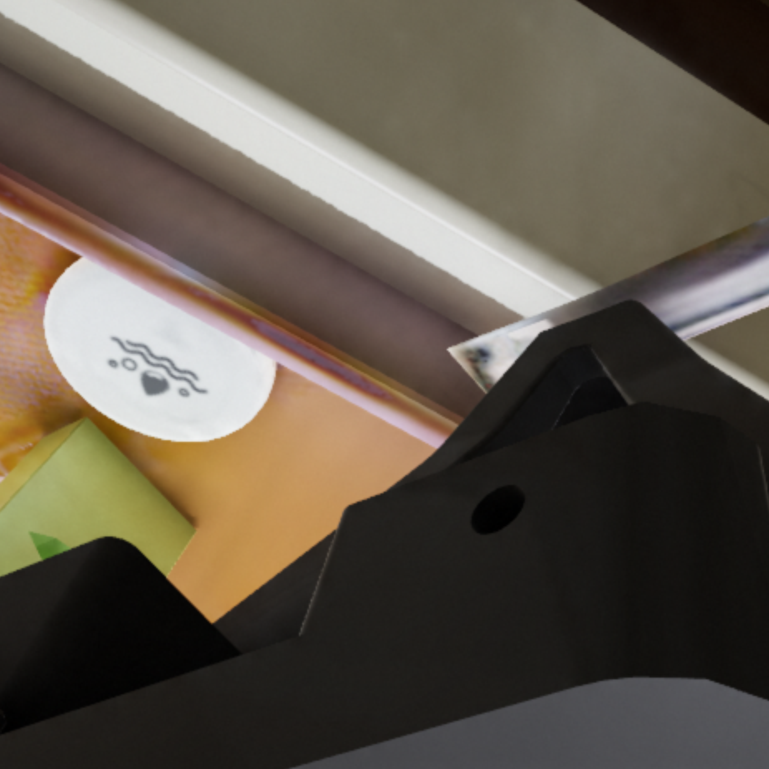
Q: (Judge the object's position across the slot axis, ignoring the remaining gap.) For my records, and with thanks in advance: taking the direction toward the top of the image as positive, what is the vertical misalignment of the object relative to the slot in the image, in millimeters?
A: +0.8 mm

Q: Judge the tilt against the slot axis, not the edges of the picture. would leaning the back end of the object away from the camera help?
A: no

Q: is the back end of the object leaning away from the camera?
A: yes

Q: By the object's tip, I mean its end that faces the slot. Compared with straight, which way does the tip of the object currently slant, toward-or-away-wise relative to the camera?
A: Toward the camera

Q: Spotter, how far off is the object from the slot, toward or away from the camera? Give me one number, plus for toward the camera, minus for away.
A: -5.4 mm

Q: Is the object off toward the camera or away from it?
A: away
